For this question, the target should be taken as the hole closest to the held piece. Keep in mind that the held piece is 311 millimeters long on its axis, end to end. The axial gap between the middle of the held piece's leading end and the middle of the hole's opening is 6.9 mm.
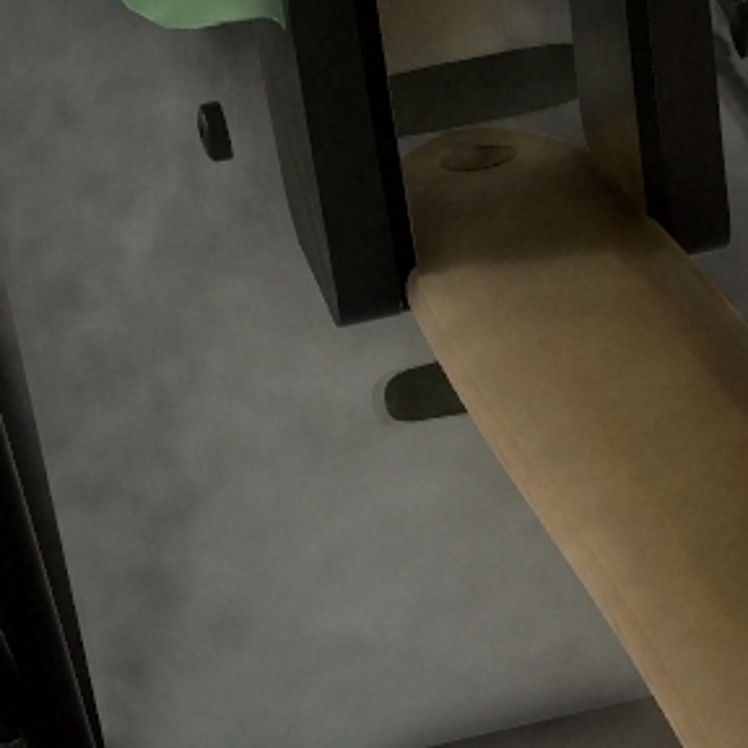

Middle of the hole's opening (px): (471, 91)
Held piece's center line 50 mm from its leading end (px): (599, 342)
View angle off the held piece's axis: 19 degrees
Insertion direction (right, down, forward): [-0.26, -0.61, 0.75]
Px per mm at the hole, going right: 11.6
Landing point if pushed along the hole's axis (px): (443, 114)
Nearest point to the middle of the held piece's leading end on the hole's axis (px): (489, 138)

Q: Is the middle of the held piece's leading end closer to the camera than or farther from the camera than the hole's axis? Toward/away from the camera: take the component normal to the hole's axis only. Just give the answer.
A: Farther

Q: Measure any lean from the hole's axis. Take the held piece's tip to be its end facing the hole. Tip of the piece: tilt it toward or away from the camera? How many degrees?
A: Toward, 20°
